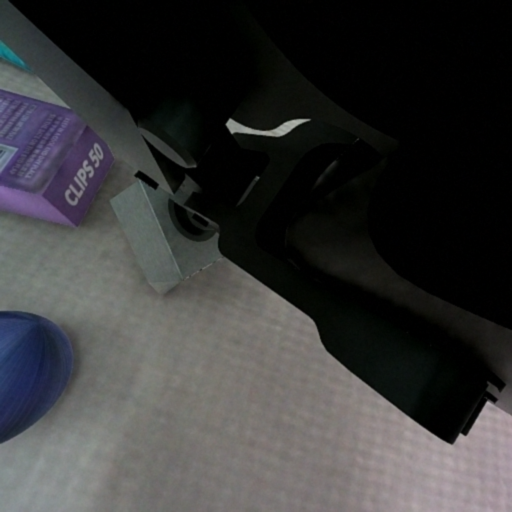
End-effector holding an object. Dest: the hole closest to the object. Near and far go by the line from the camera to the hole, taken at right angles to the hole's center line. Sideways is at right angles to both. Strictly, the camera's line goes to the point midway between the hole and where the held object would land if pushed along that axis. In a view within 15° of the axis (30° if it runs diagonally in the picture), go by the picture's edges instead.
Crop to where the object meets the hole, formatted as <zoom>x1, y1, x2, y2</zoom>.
<zoom>140, 150, 270, 280</zoom>
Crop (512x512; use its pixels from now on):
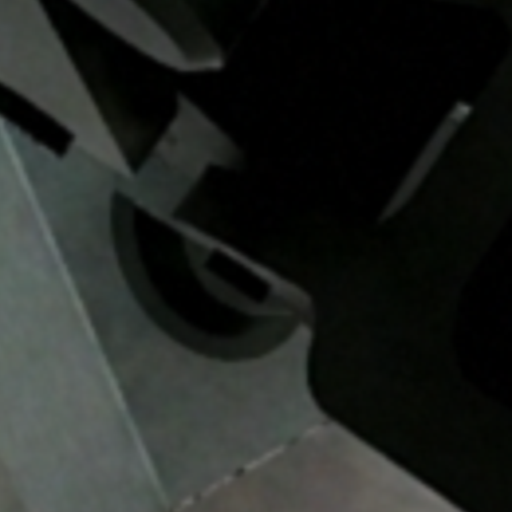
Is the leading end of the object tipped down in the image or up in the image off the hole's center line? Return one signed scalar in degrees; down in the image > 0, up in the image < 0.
-5
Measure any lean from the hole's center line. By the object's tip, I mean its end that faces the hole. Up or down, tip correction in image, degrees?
Down 5°
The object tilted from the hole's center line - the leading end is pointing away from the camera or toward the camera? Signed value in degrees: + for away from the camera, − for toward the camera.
7
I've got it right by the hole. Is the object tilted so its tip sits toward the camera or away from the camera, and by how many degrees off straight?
Tip away from the camera, 7°
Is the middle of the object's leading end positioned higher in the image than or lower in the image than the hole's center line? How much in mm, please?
Lower, 0.3 mm
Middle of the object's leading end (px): (252, 233)
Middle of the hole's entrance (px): (222, 241)
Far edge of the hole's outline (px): (289, 217)
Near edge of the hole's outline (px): (145, 270)
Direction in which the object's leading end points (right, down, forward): [-0.70, -0.04, 0.71]
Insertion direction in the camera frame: [-0.75, 0.10, 0.65]
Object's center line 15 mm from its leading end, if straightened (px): (329, 205)
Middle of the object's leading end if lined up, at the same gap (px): (251, 231)
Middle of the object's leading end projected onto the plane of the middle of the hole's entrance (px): (223, 244)
